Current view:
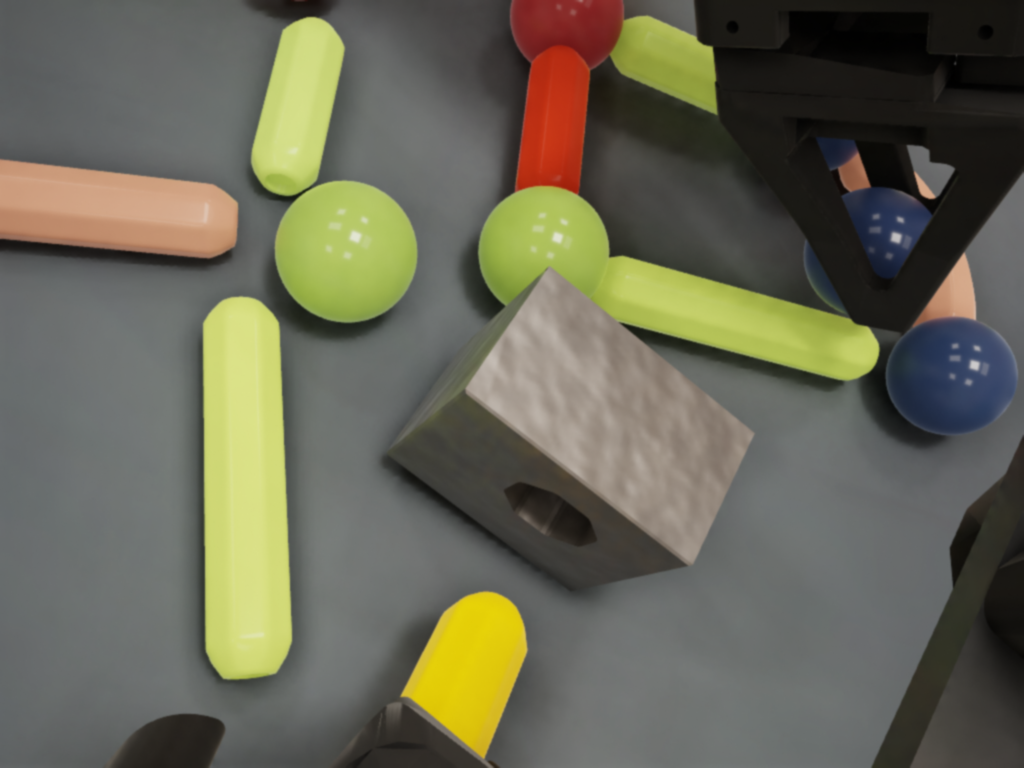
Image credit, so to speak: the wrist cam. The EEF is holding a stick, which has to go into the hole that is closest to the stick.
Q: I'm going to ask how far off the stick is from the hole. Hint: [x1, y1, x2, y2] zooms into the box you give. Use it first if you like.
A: [350, 368, 750, 768]
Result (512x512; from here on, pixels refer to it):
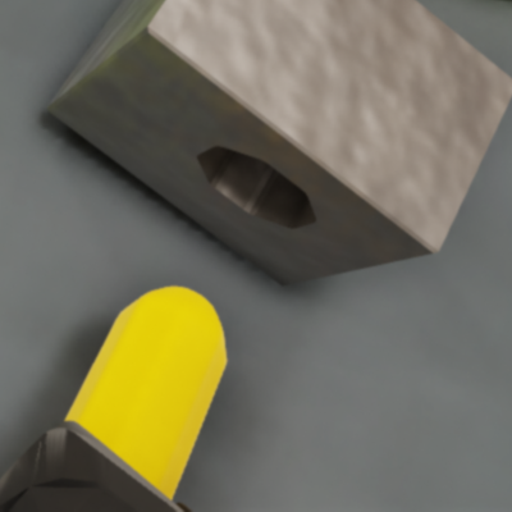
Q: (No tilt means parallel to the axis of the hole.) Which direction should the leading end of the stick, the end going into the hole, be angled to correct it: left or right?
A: right
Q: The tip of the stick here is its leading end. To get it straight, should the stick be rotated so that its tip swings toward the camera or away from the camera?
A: Toward the camera
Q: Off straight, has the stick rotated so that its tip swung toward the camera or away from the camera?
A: Away from the camera
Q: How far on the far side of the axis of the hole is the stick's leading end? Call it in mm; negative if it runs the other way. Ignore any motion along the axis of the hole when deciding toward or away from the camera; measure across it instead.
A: +1.9
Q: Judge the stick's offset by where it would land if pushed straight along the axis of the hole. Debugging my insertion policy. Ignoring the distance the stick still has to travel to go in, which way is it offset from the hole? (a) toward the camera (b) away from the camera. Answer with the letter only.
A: b
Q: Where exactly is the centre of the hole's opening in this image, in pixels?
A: [255, 188]
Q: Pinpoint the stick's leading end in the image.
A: [185, 309]
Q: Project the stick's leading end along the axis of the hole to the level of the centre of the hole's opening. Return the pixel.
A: [253, 192]
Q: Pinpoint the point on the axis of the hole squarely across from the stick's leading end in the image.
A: [187, 306]
